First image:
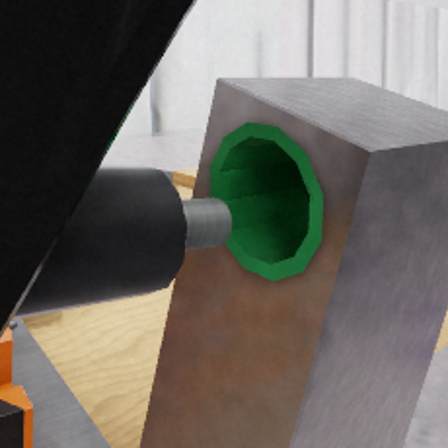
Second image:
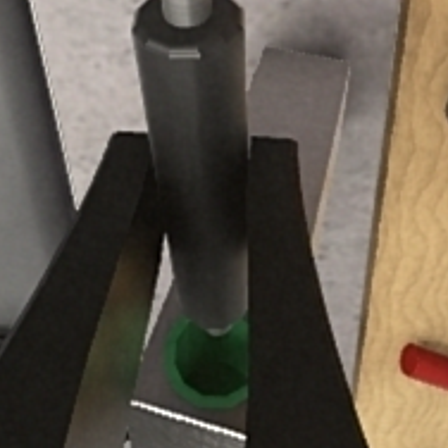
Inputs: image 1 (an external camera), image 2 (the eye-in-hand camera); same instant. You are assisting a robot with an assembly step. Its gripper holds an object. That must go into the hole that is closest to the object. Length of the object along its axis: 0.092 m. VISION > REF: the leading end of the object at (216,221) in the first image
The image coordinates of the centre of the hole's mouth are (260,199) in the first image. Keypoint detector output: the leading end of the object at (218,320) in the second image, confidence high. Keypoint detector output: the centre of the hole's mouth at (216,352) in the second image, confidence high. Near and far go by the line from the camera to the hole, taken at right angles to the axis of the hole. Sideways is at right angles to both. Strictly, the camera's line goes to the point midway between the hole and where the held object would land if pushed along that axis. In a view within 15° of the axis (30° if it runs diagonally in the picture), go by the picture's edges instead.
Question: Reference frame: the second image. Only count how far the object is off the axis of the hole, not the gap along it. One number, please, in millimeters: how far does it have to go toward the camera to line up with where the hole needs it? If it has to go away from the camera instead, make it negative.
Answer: +1.9 mm
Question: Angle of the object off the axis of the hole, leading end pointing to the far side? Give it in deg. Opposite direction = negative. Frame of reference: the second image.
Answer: 6
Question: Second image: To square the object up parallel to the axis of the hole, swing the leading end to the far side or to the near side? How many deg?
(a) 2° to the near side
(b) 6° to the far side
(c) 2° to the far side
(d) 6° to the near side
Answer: d
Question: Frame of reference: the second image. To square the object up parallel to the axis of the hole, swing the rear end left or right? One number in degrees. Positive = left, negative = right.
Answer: -3
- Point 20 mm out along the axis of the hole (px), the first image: (141,221)
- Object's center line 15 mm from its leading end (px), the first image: (123,229)
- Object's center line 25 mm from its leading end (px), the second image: (211,253)
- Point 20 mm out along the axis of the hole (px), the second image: (217,292)
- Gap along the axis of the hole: 8.0 mm
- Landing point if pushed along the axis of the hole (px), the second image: (217,342)
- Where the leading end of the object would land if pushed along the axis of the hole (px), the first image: (259,212)
